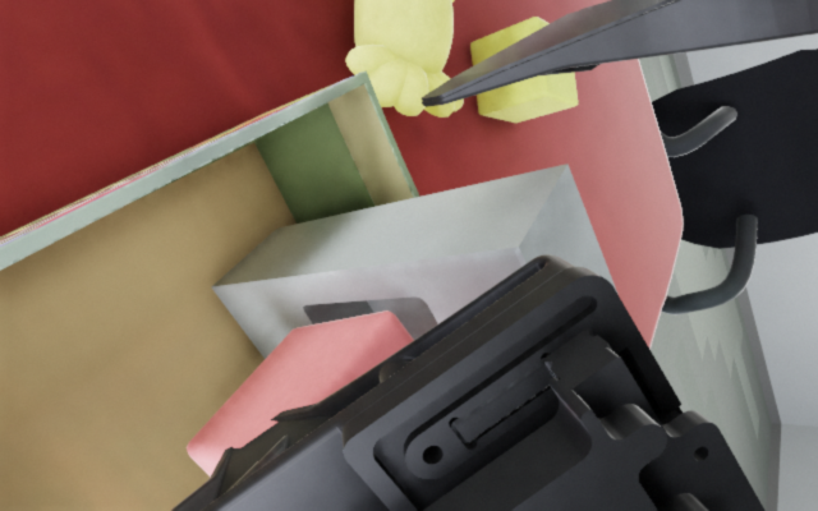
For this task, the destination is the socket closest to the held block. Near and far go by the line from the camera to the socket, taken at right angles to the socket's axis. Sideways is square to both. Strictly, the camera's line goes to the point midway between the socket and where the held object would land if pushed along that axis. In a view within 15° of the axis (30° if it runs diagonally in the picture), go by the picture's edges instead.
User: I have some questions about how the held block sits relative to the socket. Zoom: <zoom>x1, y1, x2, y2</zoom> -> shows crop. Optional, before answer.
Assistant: <zoom>210, 160, 550, 500</zoom>
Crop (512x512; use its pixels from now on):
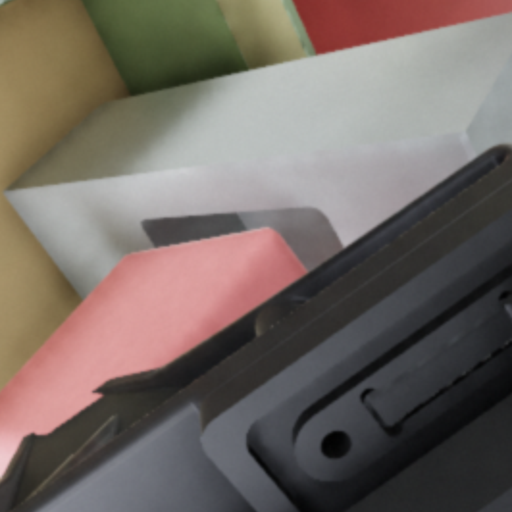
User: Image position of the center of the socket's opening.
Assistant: [279, 309]
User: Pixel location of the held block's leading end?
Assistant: [266, 328]
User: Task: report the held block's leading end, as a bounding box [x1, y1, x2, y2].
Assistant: [129, 222, 421, 416]
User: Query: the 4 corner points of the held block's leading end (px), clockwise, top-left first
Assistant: [129, 250], [276, 222], [421, 416], [259, 408]
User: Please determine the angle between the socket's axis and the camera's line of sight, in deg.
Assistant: 58
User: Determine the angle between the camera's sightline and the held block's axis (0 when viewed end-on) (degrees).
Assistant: 62
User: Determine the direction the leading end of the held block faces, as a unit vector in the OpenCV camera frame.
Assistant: [0.50, -0.60, 0.62]
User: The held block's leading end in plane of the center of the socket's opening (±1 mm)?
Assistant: No
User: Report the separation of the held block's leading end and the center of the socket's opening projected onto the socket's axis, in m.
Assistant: 0.007
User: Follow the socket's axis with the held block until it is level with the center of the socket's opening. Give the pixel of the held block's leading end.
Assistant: [281, 307]
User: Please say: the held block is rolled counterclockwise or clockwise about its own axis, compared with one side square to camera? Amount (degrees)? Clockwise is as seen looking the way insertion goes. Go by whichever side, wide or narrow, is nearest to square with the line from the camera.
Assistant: 30 deg clockwise
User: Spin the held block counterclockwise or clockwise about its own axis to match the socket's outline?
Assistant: Clockwise
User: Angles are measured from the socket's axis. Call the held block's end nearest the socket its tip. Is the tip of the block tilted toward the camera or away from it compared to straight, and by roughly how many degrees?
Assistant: Toward the camera, 2°
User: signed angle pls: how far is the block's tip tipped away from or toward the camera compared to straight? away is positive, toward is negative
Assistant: -2°
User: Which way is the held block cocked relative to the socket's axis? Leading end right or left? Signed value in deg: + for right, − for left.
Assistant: +1
